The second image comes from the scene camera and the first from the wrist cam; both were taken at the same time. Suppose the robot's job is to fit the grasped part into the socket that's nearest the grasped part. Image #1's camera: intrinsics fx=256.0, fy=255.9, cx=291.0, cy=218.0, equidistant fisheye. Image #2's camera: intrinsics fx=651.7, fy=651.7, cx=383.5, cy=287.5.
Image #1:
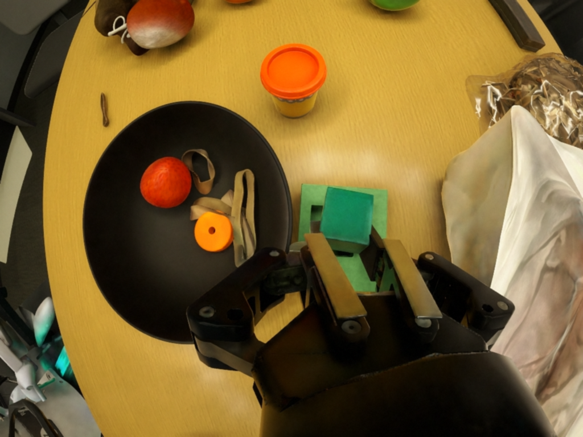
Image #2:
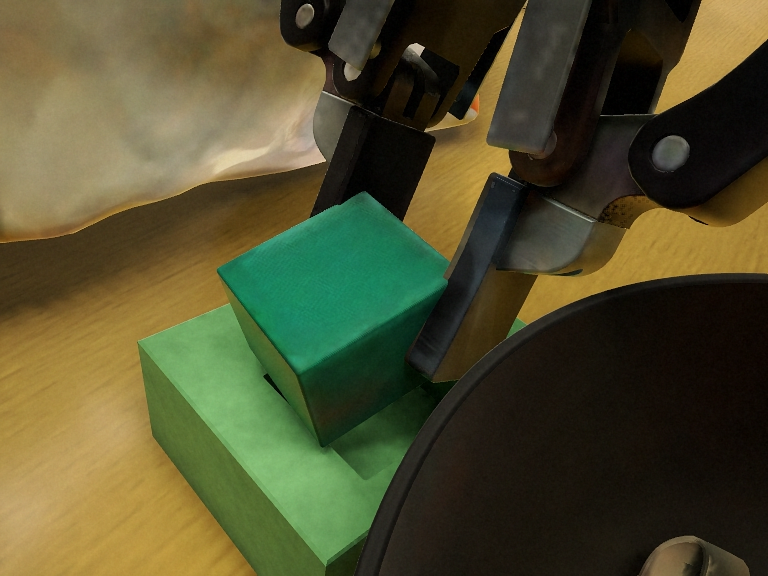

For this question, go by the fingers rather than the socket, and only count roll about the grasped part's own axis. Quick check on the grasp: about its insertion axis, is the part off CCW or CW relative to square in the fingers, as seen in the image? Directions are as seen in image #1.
CW
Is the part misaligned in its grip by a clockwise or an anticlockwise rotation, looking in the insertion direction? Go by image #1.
Clockwise
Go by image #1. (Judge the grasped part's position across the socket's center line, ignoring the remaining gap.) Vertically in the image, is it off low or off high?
High
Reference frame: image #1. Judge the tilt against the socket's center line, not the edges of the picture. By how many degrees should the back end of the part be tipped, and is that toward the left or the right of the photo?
1.6°, toward the left.
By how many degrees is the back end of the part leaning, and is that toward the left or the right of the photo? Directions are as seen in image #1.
1.6°, toward the right.
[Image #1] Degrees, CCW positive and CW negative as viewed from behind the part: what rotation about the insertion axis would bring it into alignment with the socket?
7.3°
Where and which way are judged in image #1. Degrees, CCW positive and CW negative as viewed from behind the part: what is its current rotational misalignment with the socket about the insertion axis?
-7.3°
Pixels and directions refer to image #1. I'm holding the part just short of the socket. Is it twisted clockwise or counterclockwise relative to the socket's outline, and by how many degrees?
Clockwise, 7.3 degrees.
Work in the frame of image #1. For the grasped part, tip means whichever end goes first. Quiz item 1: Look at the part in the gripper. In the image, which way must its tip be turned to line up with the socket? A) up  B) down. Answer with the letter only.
A
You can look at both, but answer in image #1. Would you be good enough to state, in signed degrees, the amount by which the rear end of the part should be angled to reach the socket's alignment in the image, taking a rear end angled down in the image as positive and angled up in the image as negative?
+15.5°
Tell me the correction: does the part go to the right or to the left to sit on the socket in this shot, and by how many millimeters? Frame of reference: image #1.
To the left, 5.6 millimeters
